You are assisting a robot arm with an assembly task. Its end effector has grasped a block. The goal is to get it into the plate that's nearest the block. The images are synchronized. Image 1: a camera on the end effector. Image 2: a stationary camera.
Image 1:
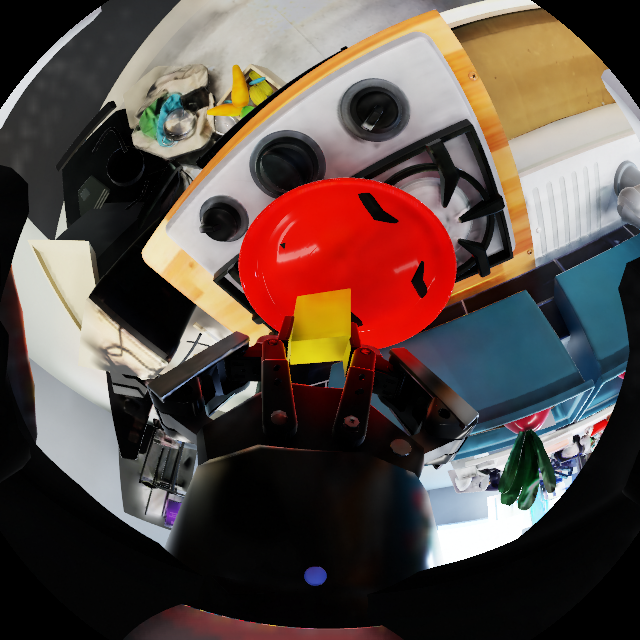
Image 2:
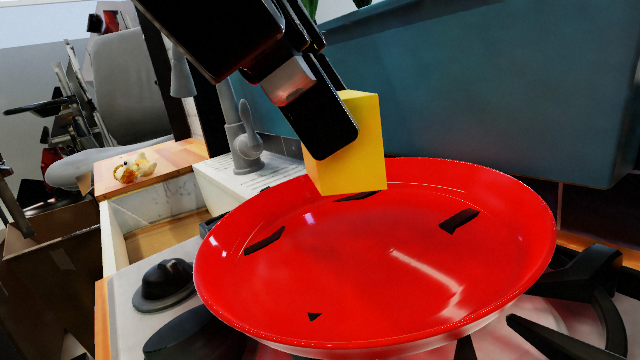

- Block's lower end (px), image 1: (321, 305)
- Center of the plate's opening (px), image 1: (347, 287)
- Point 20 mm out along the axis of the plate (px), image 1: (346, 304)
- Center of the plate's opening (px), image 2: (358, 212)
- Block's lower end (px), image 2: (341, 179)
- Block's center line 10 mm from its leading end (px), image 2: (339, 160)
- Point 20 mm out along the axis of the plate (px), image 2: (352, 179)
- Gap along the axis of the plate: 27.9 mm
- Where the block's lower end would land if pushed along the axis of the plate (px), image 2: (351, 229)
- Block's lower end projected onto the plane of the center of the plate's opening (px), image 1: (324, 281)

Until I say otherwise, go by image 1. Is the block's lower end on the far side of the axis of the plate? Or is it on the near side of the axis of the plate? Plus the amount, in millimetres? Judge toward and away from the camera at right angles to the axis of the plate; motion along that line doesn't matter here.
4.5 mm to the near side

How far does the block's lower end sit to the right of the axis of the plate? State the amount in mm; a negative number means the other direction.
-18.8

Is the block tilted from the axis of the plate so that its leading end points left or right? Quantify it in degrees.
1 deg left

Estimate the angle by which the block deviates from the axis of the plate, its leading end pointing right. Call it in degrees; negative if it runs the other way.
-1

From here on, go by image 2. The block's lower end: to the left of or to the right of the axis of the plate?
Left

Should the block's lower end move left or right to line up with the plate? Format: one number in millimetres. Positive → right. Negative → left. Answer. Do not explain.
5.3
